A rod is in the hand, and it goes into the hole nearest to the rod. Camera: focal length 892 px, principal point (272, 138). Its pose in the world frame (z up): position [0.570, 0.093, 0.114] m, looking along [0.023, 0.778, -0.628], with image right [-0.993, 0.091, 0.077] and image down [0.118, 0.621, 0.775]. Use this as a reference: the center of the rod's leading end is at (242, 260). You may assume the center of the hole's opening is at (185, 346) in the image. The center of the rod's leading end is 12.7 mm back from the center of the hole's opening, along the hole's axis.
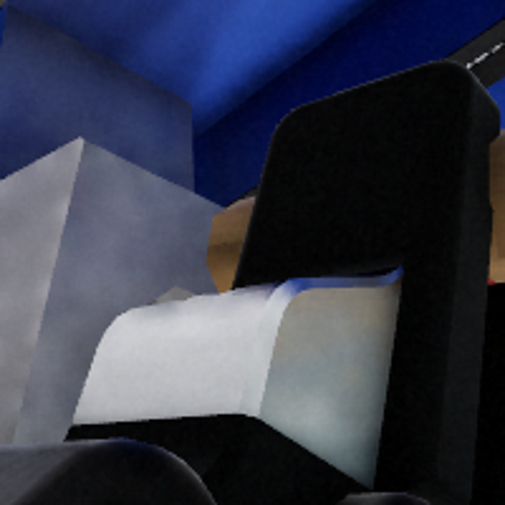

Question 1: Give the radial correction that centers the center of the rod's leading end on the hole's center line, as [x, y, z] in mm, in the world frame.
[-1.0, 3.6, 6.5]

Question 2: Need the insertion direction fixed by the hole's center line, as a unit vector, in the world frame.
[0.73, 0.64, -0.24]

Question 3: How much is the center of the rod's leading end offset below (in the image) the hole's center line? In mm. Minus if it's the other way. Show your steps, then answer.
Leading end at (242, 260), hole at (185, 346)
Gap along the axis ≈ 12.7 mm
Pushed straight in, it lands at (170, 282)
Its miss has a component of 65.3 px up in the image
Scale that way ≈ 8.67 px/mm
Offset = 65.3 / 8.67 = 7.5 mm
So: -7.5

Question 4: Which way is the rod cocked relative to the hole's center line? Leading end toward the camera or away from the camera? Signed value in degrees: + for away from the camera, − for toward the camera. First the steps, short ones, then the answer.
If it were straight, the rod would be seen about 44° from end-on
It's seen about 48° from end-on
Its back end leans 48 - 44 = 4° away from the camera, so its leading end points toward the camera
So: -4

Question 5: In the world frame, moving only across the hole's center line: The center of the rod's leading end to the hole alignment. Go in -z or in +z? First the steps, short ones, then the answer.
Move down in the image ≈ 7.5 mm, along [-0.15, 0.49, 0.86]
Move away from the camera ≈ -0.2 mm, along [-0.66, 0.59, -0.45]
z: 7.5 × 0.86 + -0.2 × -0.45 = 6.5 mm
So: +z

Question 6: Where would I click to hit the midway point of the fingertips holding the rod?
(424, 149)

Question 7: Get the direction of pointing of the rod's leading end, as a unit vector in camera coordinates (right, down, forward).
[-0.75, 0.24, 0.61]

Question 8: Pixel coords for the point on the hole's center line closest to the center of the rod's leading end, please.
(259, 329)
